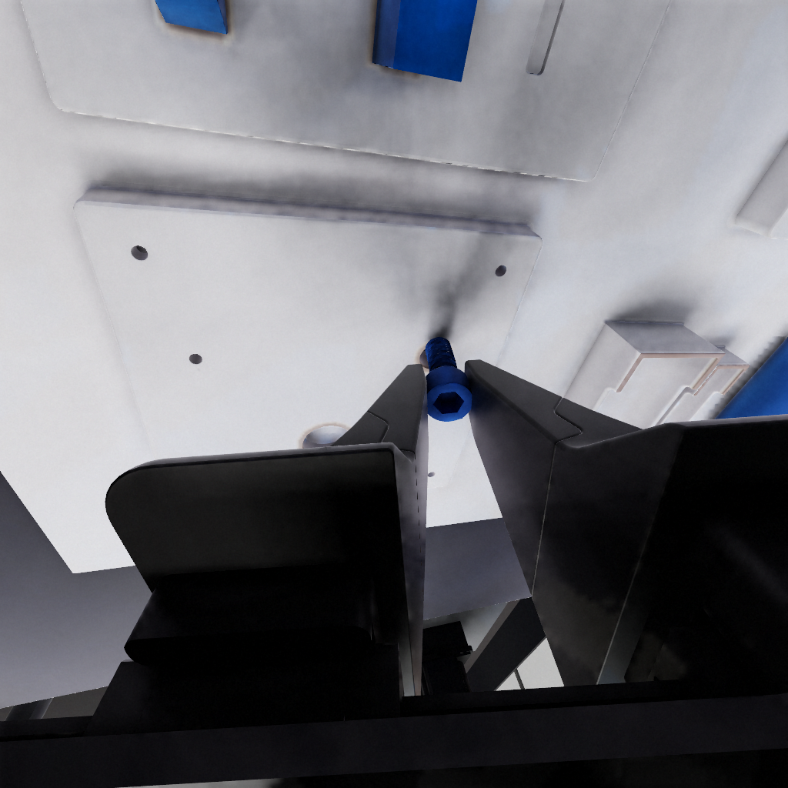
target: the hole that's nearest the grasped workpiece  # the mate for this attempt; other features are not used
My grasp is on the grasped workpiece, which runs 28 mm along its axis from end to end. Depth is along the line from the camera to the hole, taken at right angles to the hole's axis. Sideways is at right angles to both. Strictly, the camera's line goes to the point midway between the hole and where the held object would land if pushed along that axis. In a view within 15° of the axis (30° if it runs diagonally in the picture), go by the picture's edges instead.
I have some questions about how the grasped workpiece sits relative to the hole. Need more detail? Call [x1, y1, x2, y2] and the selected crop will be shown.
[390, 290, 520, 420]
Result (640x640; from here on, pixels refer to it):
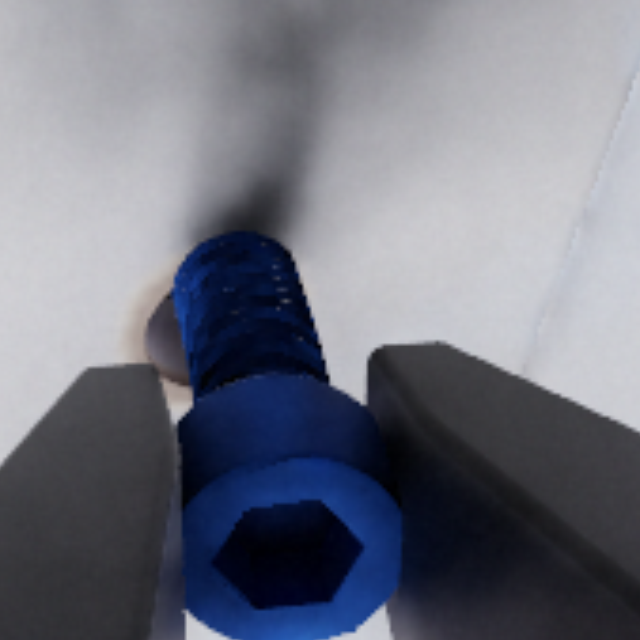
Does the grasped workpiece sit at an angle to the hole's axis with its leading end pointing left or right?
right
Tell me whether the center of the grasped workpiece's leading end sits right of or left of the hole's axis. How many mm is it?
2.7 mm right
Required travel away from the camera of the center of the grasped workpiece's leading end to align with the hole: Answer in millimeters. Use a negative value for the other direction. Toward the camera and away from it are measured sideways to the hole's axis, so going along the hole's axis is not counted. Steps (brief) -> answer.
Leading end at (235, 283), hole at (211, 330)
Gap along the axis ≈ 2.2 mm
Pushed straight in, it lands at (225, 264)
Its miss has a component of 52.2 px closer to the camera
Scale that way ≈ 11.93 px/mm
Offset = 52.2 / 11.93 = 4.4 mm
Answer: 4.4
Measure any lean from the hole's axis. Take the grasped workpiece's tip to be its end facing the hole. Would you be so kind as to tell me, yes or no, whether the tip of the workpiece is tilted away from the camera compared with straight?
Yes
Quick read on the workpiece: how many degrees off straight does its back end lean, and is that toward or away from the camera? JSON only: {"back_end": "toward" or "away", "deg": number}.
{"back_end": "toward", "deg": 11}
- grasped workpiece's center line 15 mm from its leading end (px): (261, 414)
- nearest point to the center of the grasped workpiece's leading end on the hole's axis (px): (222, 349)
